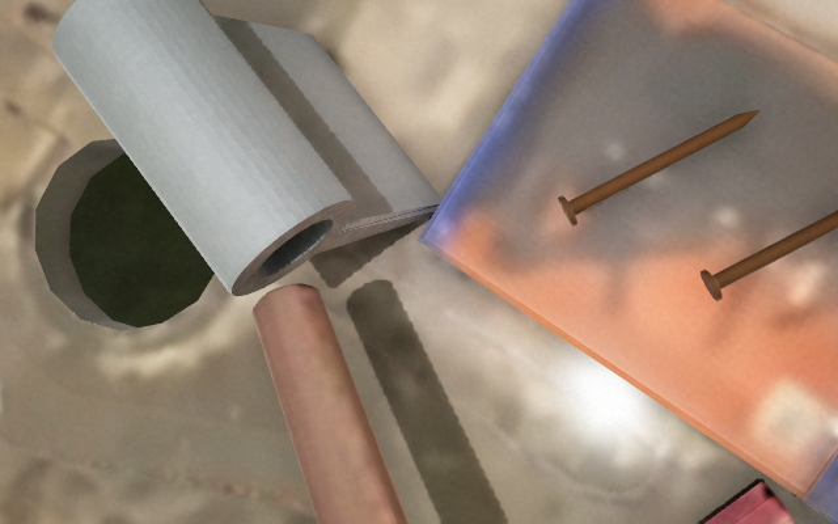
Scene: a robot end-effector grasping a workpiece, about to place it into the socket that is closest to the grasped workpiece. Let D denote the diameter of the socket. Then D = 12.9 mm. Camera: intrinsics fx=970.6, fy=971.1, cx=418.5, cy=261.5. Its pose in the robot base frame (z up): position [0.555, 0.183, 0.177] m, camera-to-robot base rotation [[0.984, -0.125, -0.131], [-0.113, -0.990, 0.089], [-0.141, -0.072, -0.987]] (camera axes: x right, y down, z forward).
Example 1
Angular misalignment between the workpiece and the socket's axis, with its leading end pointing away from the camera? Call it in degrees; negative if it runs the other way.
+14.1

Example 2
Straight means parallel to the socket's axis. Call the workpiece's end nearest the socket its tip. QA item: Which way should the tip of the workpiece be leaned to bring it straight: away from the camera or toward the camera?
The tip should be leaned 14.1° toward the camera.

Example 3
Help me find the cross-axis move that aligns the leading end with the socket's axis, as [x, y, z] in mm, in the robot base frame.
[4.7, 2.9, 0.8]

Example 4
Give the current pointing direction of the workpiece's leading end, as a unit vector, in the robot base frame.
[-0.30, 0.91, -0.28]

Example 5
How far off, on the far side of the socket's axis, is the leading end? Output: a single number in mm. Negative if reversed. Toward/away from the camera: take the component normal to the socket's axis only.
+1.8

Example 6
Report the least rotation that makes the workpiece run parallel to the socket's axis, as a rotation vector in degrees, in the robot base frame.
[14, 9, 13]

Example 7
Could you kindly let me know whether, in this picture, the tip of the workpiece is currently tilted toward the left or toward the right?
The tip is tilted toward the right.

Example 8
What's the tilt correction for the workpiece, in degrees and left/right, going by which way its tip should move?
15.5° left

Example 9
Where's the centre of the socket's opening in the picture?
(295, 248)

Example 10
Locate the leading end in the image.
(284, 297)

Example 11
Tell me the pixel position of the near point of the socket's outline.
(289, 239)

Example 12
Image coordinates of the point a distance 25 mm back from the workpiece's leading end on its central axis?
(342, 464)

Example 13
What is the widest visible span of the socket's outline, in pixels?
93 px

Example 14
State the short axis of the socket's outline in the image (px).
22 px

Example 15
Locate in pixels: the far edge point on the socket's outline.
(300, 257)

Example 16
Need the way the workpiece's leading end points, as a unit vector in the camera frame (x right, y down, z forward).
[-0.36, -0.85, 0.40]

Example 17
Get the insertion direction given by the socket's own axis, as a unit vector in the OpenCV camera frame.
[-0.61, -0.78, 0.14]

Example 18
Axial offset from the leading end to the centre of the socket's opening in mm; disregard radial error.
4.2 mm

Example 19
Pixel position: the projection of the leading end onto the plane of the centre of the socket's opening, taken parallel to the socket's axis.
(266, 273)
